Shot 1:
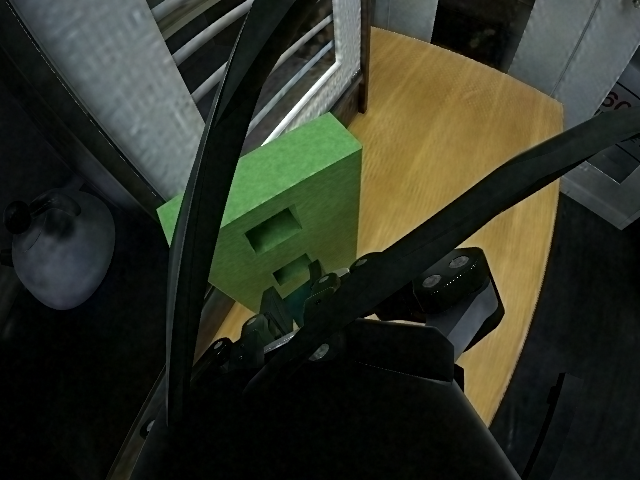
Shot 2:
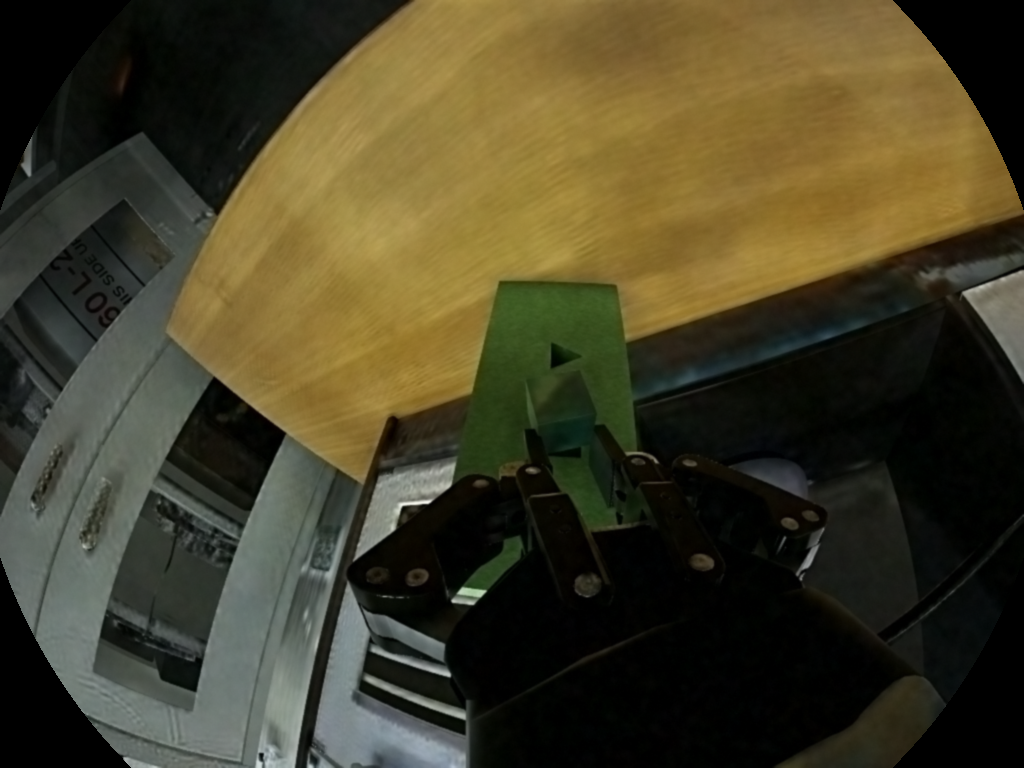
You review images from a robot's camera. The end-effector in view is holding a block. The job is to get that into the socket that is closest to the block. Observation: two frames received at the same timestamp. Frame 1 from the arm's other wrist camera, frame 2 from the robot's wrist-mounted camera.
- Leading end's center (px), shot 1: (306, 289)
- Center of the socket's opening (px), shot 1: (293, 269)
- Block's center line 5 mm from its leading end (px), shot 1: (310, 296)
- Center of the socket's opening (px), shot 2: (557, 433)
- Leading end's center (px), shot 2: (558, 428)
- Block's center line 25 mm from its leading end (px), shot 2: (560, 395)
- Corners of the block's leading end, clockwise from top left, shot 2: (527, 412), (576, 403), (591, 444), (538, 456)
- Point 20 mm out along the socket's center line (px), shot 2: (559, 411)
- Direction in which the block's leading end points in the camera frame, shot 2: [0.07, 0.65, 0.76]
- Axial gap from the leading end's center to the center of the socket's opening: 18 mm
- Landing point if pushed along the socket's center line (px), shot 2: (557, 447)
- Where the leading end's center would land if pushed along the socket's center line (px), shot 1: (291, 265)

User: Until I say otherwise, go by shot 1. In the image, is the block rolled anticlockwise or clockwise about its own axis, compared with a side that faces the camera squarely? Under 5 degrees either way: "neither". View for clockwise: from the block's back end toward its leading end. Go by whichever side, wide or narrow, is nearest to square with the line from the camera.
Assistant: Anticlockwise

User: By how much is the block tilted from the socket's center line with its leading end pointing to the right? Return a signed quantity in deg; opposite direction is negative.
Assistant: 0

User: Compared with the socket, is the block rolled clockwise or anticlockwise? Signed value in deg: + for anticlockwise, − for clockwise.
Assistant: 17

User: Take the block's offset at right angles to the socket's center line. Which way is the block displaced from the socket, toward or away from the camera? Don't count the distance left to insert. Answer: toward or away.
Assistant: toward

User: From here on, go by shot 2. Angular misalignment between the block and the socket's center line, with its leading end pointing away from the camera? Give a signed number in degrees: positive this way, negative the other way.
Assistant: -1

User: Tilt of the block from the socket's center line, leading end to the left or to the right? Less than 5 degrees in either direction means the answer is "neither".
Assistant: neither

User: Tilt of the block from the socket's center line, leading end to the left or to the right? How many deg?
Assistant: 0 degrees
